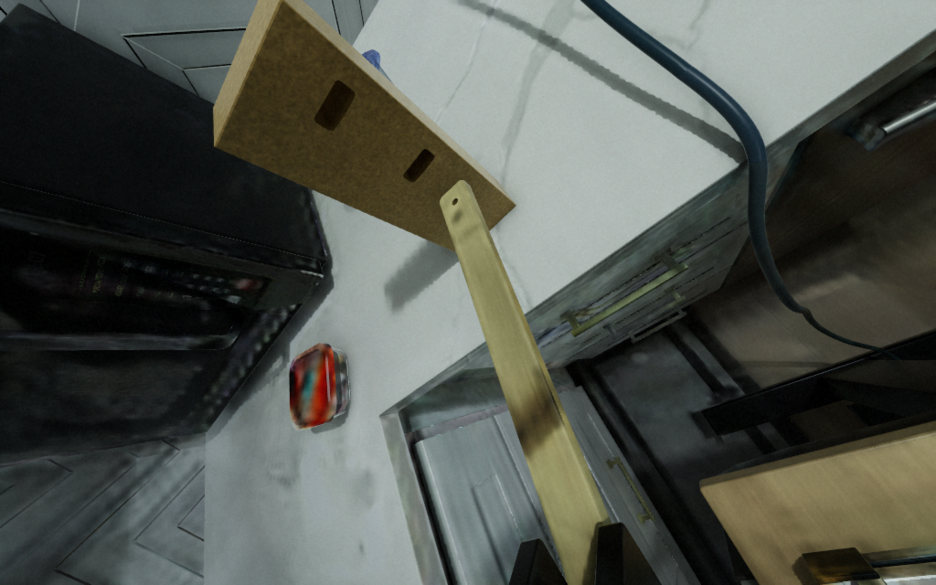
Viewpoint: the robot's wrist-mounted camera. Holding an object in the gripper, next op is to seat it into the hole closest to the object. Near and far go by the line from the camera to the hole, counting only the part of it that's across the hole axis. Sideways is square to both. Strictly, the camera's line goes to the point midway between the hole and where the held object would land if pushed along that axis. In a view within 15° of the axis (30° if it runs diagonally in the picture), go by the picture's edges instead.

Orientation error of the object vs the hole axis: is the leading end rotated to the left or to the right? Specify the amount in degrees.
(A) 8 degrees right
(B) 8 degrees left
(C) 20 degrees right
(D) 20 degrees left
A
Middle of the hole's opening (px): (419, 166)
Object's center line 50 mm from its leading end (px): (474, 245)
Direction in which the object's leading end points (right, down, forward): [-0.26, -0.81, 0.53]
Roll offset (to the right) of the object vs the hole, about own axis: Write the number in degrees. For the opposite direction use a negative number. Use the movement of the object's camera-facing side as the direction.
1
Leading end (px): (453, 191)
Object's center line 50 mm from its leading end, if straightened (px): (487, 244)
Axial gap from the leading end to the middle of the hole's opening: 30 mm
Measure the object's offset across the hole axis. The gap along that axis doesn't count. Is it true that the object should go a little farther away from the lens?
No
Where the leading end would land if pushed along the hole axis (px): (437, 165)
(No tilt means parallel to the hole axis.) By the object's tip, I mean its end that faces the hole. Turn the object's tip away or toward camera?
toward
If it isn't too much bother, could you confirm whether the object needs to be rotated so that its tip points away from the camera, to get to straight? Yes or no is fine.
No
